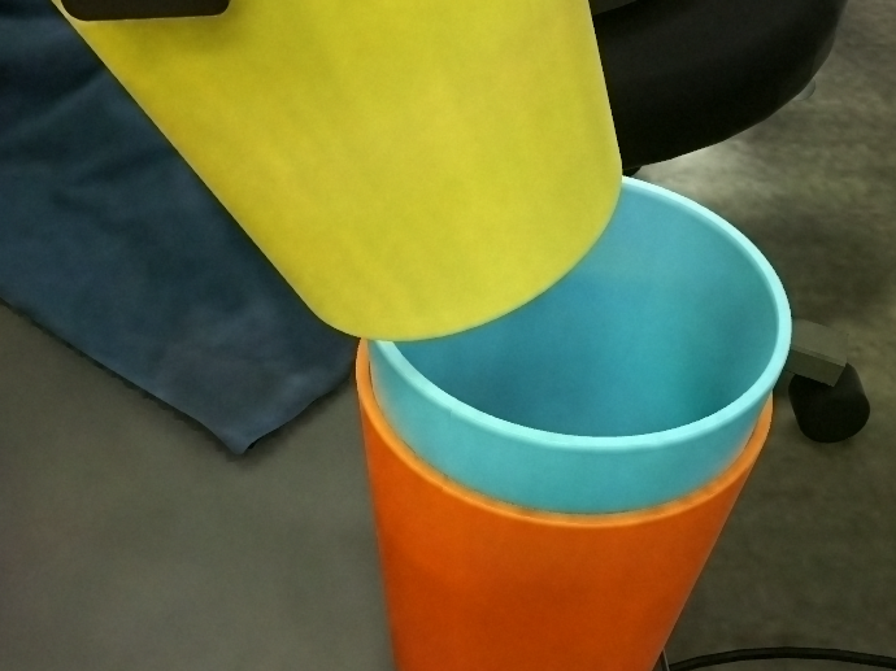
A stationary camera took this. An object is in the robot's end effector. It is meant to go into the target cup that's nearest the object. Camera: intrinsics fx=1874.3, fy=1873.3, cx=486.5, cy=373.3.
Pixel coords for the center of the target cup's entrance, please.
[577, 293]

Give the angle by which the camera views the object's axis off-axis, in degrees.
55 deg

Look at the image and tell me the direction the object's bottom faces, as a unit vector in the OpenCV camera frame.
[0.35, 0.68, 0.64]

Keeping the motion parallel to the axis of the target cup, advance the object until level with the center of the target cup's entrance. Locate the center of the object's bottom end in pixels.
[445, 365]

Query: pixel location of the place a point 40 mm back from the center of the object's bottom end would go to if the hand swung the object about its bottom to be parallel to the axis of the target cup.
[482, 8]

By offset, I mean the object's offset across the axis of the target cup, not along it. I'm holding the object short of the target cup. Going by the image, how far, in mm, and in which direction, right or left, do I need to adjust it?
21.5 mm, right

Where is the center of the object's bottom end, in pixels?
[460, 223]

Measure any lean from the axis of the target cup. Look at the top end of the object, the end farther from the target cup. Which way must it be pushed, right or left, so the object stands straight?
Right

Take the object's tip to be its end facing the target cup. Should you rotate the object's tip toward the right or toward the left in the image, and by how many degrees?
Toward the left, 25°

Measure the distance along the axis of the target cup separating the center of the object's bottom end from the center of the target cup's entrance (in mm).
31.0 mm

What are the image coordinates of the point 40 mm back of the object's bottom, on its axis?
[363, 24]

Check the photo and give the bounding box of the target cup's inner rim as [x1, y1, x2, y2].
[377, 173, 776, 435]

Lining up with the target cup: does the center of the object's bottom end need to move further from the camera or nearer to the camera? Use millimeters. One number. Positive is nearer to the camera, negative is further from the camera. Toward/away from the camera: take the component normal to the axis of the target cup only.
-23.9

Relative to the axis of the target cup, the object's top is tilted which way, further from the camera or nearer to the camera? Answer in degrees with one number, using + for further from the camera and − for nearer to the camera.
-3

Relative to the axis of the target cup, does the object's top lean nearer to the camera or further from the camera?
nearer
